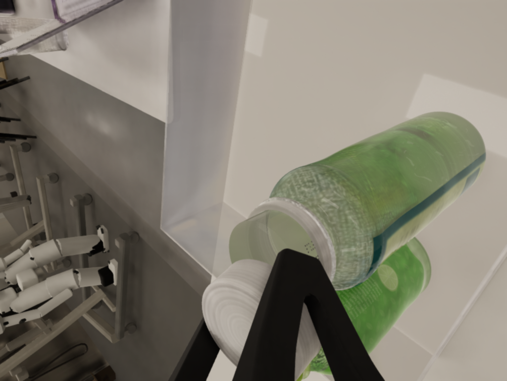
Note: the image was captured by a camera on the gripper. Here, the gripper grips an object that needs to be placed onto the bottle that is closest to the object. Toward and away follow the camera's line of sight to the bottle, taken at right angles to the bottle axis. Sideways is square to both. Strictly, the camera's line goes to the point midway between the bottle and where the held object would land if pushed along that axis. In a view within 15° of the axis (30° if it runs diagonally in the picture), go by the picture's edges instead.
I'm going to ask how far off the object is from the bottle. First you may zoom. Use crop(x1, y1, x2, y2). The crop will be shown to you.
crop(120, 91, 410, 381)
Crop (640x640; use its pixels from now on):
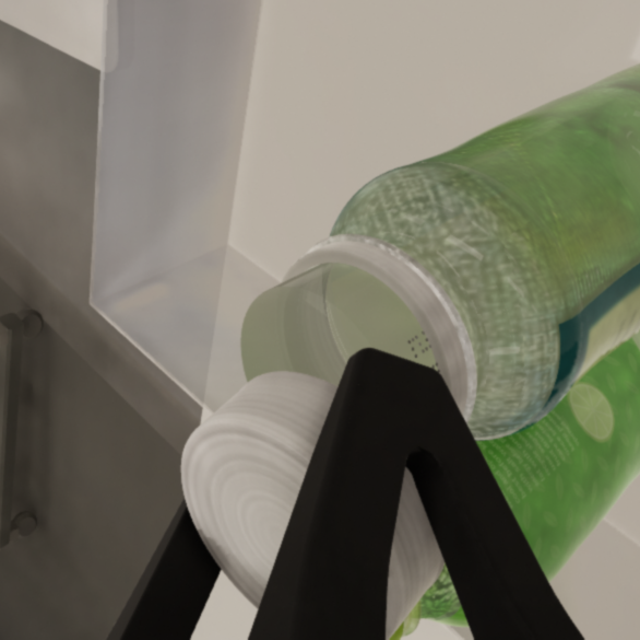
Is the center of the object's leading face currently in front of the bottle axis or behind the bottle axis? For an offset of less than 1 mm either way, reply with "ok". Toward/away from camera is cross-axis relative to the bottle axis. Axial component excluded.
ok
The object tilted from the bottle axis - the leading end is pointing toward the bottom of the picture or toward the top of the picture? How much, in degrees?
up, 7°
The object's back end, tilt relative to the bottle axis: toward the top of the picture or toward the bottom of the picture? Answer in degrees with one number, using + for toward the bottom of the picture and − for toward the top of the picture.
7
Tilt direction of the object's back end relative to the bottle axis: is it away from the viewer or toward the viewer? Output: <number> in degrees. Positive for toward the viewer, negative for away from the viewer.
1
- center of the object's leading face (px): x=330, y=486
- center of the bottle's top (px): x=312, y=385
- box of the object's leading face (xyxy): [230, 370, 447, 597]
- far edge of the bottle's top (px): x=265, y=422
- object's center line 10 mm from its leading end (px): x=290, y=527
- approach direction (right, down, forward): [0.69, -0.29, 0.66]
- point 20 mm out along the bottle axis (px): x=221, y=443
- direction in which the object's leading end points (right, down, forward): [0.61, -0.38, 0.70]
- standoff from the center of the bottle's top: 8.1 mm
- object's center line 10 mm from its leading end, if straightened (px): x=284, y=520
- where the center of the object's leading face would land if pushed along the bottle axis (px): x=363, y=460
